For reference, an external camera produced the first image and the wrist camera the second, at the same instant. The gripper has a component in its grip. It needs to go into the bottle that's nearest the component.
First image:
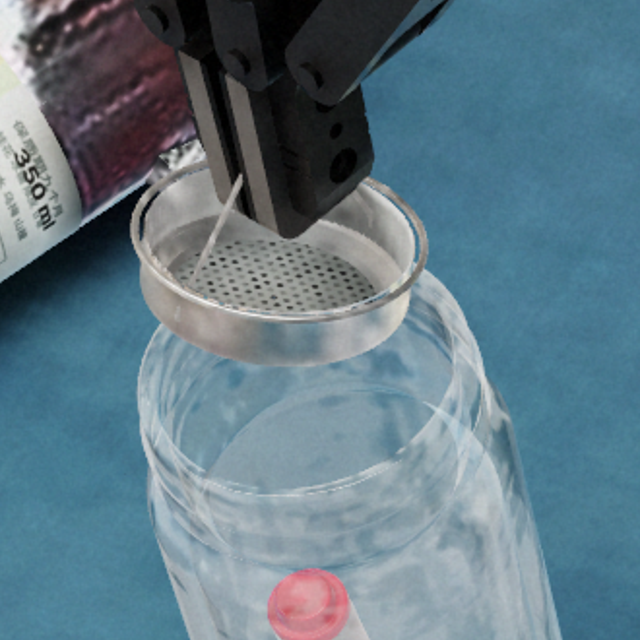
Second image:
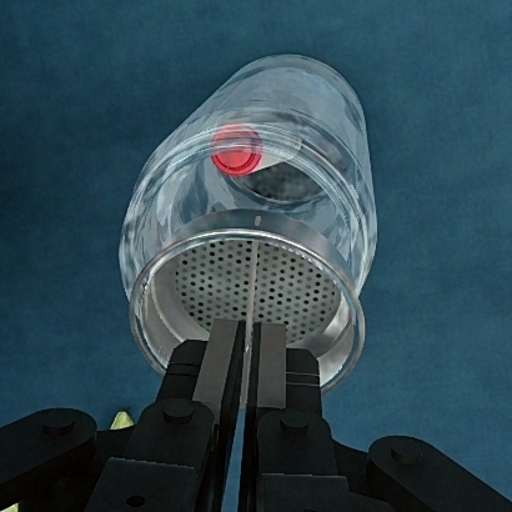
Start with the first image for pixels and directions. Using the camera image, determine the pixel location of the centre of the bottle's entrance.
(302, 366)
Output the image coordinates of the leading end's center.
(273, 299)
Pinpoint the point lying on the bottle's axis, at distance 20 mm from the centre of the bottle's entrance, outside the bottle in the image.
(281, 291)
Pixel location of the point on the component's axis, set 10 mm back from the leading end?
(278, 251)
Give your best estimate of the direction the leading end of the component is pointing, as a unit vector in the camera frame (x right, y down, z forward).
[-0.09, 0.78, 0.62]
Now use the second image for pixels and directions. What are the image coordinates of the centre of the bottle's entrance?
(241, 261)
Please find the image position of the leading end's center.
(254, 286)
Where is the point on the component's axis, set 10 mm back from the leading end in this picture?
(248, 316)
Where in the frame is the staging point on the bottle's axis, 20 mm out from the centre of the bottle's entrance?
(231, 288)
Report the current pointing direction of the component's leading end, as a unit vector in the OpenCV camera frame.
[0.07, -0.52, 0.85]
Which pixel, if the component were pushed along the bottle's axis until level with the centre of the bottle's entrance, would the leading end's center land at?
(260, 268)
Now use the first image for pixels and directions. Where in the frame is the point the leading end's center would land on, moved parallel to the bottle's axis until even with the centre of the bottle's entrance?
(288, 350)
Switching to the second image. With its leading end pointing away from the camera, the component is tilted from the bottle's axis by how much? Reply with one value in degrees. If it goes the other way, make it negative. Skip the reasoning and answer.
-20
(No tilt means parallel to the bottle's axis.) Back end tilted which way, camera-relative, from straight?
Away from the camera.
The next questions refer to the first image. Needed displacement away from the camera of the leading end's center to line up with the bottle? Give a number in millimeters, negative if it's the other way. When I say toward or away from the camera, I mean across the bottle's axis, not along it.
-4.6
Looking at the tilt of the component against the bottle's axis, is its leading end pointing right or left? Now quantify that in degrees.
left, 17°
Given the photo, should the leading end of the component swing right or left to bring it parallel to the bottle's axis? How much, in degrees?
right, 17°
